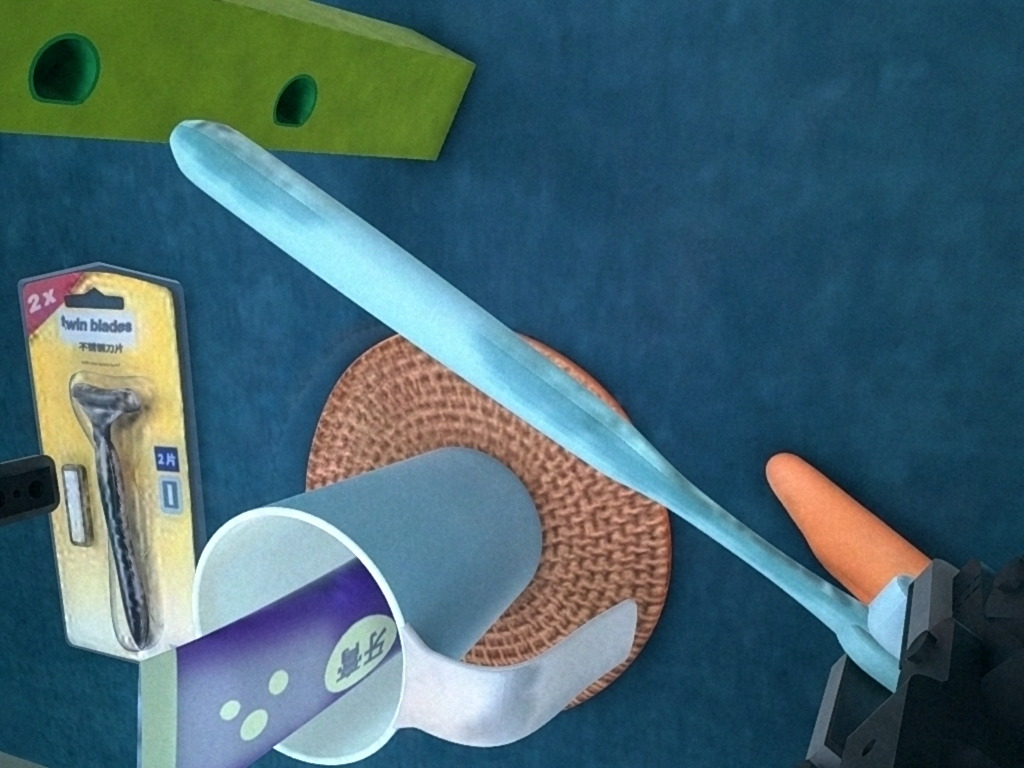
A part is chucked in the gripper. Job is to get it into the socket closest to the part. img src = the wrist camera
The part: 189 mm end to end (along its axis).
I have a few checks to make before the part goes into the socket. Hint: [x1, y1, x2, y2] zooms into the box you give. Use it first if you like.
[0, 0, 470, 470]
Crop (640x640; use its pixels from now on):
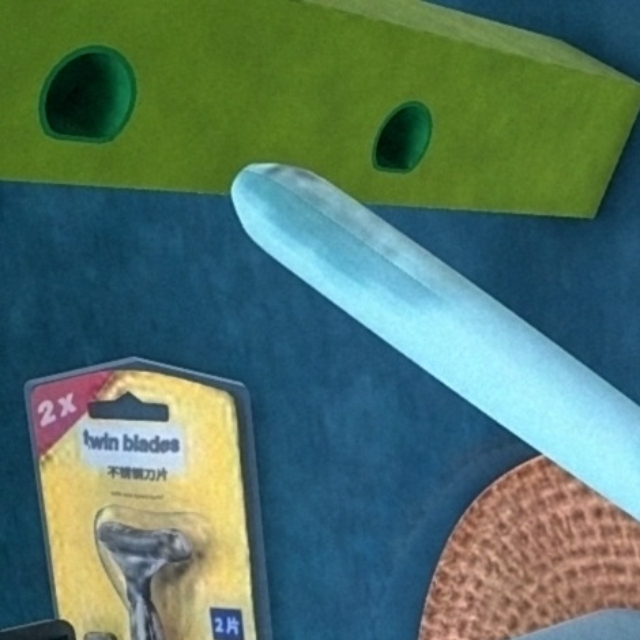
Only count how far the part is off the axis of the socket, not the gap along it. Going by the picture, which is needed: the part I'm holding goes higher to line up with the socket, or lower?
lower
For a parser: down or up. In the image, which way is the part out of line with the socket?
up
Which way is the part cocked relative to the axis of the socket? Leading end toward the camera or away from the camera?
toward
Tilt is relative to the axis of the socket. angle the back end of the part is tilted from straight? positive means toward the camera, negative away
-10°
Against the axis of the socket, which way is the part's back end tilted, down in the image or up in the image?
down
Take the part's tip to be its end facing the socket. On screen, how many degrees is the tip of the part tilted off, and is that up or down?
3°, up
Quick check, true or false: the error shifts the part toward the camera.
False
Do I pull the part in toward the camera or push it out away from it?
Pull it in toward the camera, 4.1 mm.
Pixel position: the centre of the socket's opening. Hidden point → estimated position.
[89, 100]
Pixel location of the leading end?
[247, 182]
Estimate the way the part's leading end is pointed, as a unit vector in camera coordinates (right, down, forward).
[-0.80, -0.58, 0.13]
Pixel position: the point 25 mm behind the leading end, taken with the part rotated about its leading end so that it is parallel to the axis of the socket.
[367, 259]
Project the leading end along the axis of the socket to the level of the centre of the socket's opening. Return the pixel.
[115, 98]
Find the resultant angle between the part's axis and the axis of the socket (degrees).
10 degrees
